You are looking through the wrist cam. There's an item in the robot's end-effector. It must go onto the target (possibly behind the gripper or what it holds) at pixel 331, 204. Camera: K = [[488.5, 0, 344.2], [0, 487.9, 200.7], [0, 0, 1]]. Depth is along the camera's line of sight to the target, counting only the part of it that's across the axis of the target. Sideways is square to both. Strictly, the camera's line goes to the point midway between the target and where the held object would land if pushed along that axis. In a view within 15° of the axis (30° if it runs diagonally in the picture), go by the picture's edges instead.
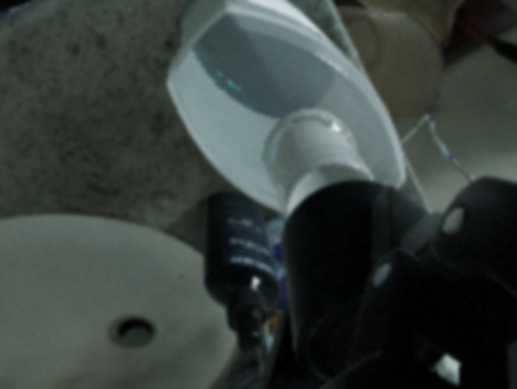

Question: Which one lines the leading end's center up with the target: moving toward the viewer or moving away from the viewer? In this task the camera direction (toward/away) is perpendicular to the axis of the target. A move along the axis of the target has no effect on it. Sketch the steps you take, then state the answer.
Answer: Leading end at (349, 236), target at (331, 204)
Gap along the axis ≈ 31.3 mm
Pushed straight on, it lands at (326, 188)
Its miss has a component of 16.9 px toward the viewer
Scale that way ≈ 2.33 px/mm
Offset = 16.9 / 2.33 = 7.3 mm
Final answer: away
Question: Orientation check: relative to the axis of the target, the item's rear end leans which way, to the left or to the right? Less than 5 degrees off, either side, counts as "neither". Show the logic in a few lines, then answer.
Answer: Leading end at (349, 236)
20 mm back along its center line: (361, 282)
If it were straight, that would be at (368, 276)
The difference has a component of 8.3 px to the left
At about 3.68 px/mm, that's 8.3 / 3.68 = 2.3 mm
Its rear end leans asin(2.3 / 20) = 7° that way, so its leading end points to the right
Final answer: left
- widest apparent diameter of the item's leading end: 135 px
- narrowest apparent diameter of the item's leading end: 103 px
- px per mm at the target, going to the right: 2.7
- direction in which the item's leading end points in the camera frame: [-0.17, -0.57, 0.80]
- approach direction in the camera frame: [-0.26, -0.49, 0.83]
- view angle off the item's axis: 41 degrees
